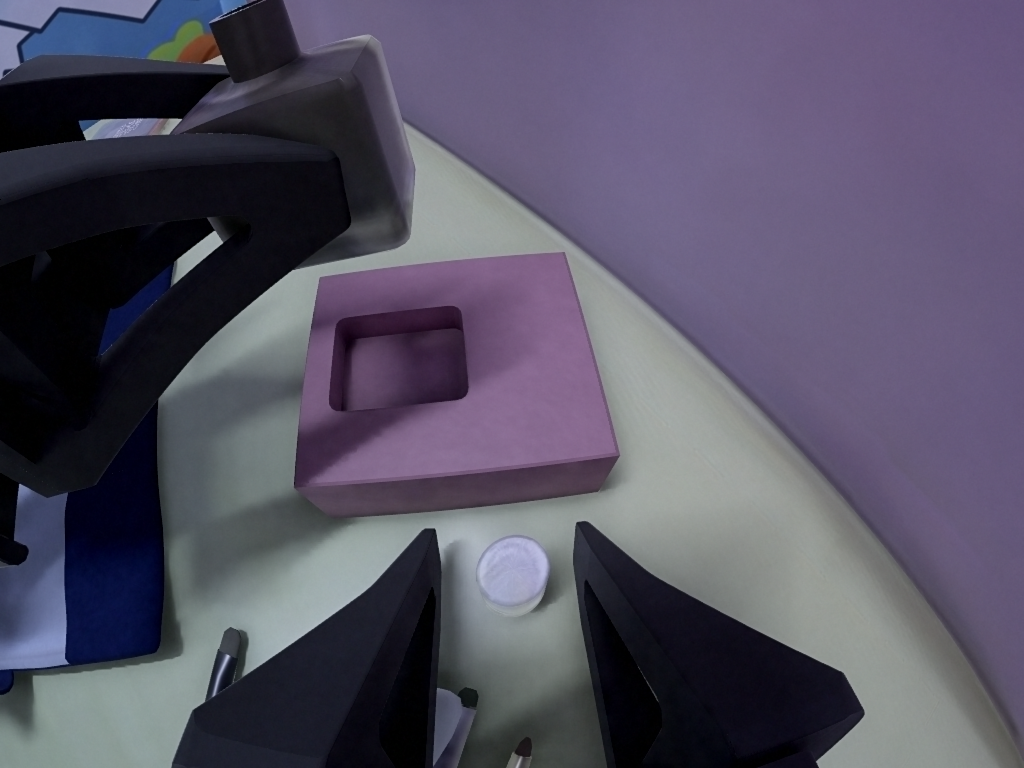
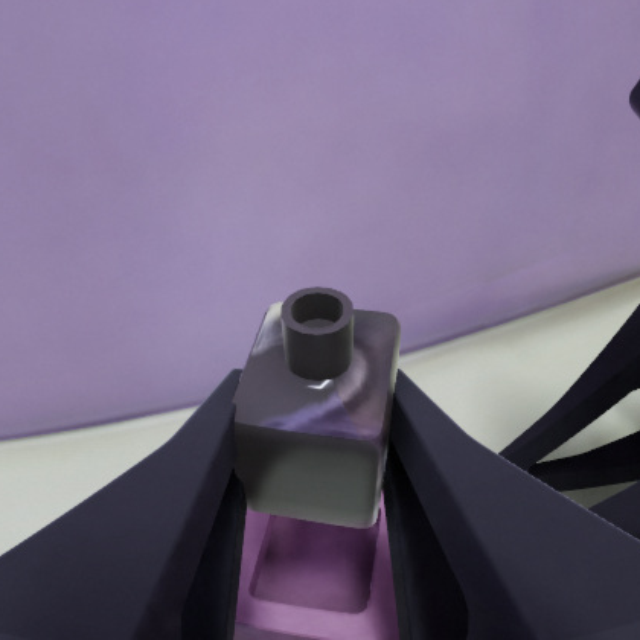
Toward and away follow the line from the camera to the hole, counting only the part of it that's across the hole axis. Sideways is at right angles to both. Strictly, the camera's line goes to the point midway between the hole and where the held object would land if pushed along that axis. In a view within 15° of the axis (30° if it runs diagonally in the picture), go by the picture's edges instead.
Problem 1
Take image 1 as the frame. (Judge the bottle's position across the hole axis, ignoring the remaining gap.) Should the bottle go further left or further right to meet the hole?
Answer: right
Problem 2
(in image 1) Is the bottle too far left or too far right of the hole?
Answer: left
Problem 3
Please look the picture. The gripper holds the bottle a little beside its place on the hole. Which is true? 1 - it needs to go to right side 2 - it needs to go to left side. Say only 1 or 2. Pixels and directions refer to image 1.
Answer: 1
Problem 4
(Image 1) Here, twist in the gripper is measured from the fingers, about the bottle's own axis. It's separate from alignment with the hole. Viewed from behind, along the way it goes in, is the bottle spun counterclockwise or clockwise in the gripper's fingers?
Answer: clockwise
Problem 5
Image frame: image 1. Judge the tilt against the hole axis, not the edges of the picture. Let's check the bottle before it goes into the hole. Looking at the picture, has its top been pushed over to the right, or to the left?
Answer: Left
